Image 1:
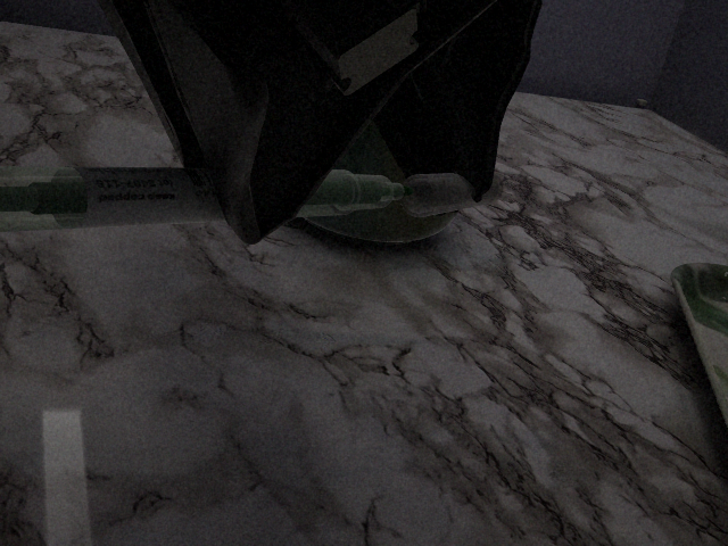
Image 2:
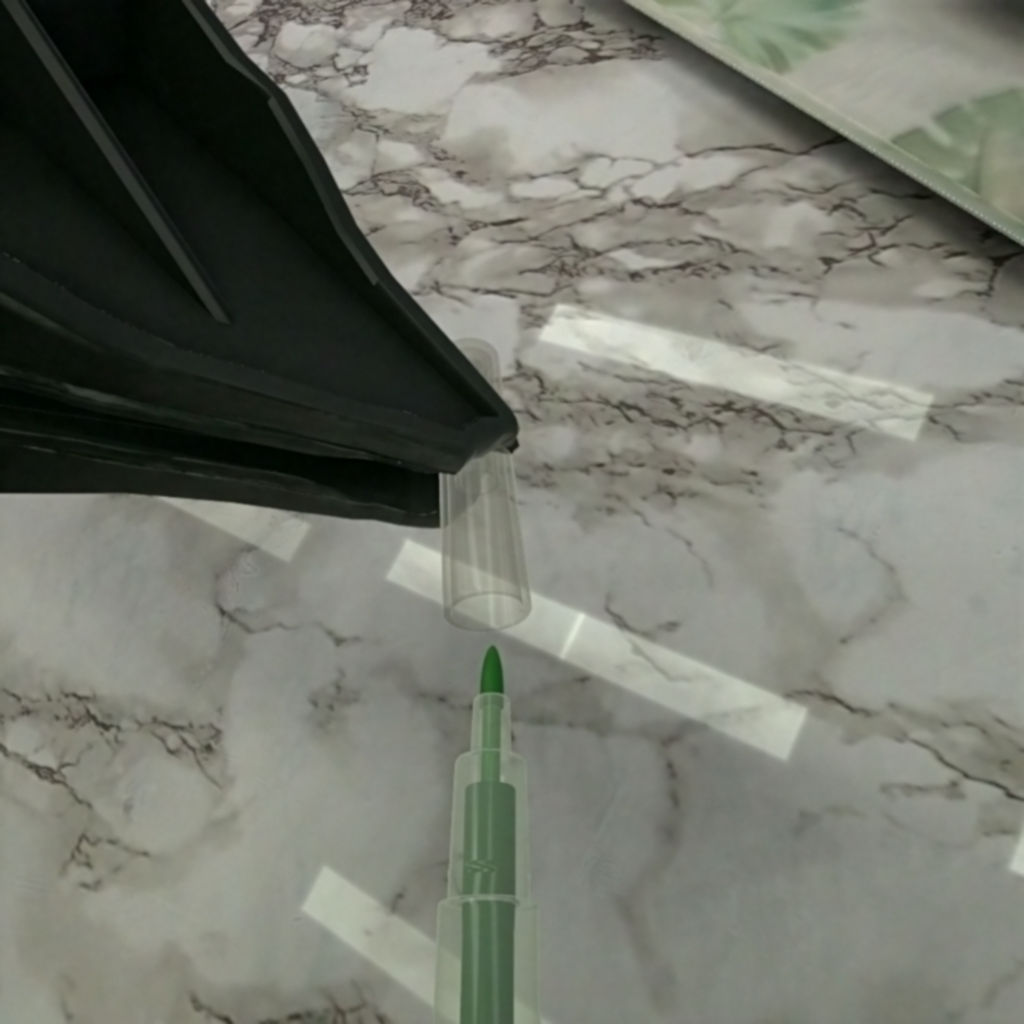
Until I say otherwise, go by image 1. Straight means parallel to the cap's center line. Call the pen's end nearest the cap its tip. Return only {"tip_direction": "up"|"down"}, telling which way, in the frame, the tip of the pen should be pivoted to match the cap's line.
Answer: {"tip_direction": "up"}

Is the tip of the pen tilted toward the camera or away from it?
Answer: toward

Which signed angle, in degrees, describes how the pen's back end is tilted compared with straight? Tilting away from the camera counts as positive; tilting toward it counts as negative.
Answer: +4°

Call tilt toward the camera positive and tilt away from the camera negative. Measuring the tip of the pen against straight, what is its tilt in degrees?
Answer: +4°

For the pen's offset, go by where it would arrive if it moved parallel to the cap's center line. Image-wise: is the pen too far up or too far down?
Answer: Too far up

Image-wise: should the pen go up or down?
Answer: Down

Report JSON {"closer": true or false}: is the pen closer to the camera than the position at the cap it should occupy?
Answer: {"closer": true}
